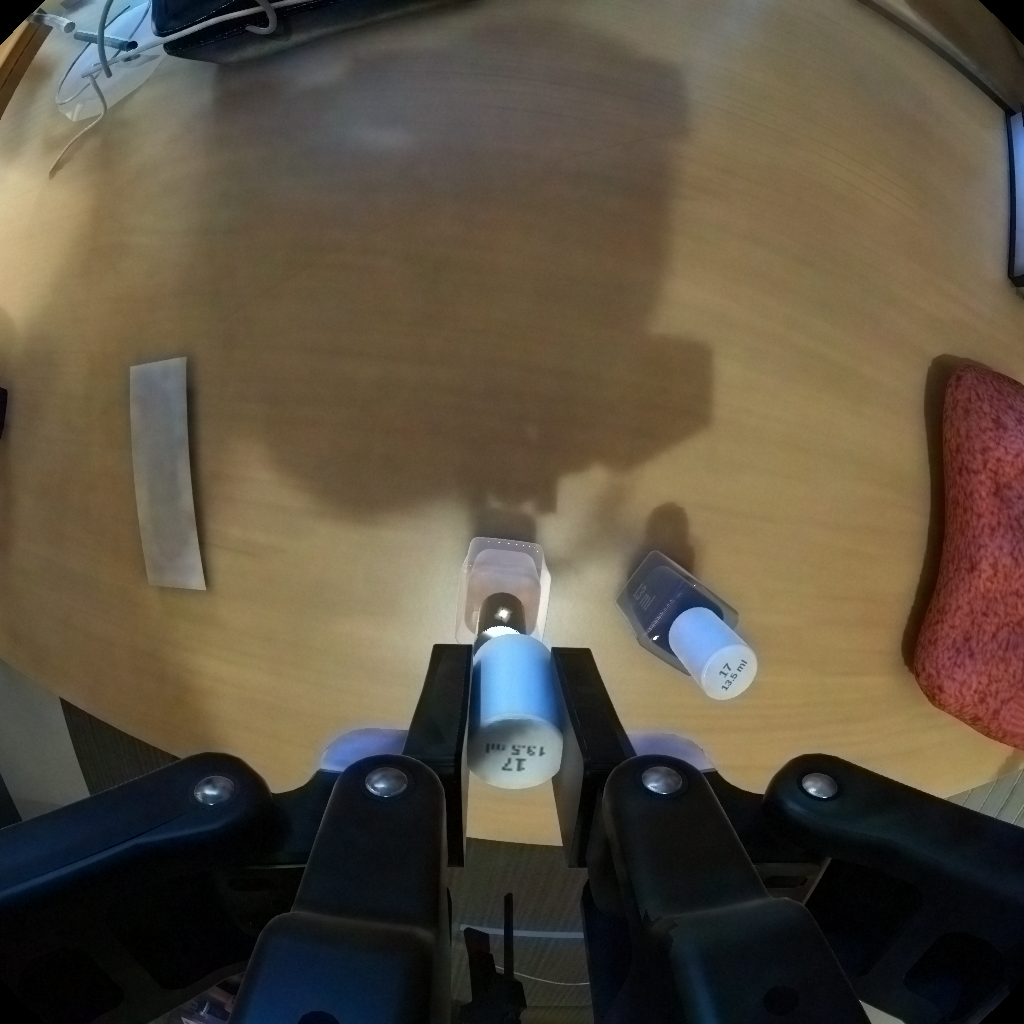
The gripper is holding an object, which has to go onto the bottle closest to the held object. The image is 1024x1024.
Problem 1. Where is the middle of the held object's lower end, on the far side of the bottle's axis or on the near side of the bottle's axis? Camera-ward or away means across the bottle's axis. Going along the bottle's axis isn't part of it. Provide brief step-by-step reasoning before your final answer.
Leading end at (513, 669), bottle at (500, 651)
Gap along the axis ≈ 13.6 mm
Pushed straight on, it lands at (512, 642)
Its miss has a component of 9.5 px to the near side
Scale that way ≈ 3.81 px/mm
Offset = 9.5 / 3.81 = 2.5 mm
So: Near side

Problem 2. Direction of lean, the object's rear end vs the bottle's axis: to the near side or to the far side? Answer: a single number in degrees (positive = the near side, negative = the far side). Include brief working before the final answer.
If it were straight, the object would be seen about 28° from end-on
It's seen about 31° from end-on
Its rear end leans 31 - 28 = 3° to the far side, so its leading end points to the near side
So: -3

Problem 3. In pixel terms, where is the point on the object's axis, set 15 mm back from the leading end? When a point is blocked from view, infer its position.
(514, 710)

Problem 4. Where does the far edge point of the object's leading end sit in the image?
(512, 702)

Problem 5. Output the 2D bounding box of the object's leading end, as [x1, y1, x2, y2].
[472, 632, 554, 702]

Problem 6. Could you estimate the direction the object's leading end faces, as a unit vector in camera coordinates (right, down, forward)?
[-0.01, -0.21, 0.98]

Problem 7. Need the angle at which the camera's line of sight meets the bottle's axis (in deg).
26

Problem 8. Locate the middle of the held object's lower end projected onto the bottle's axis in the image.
(499, 679)
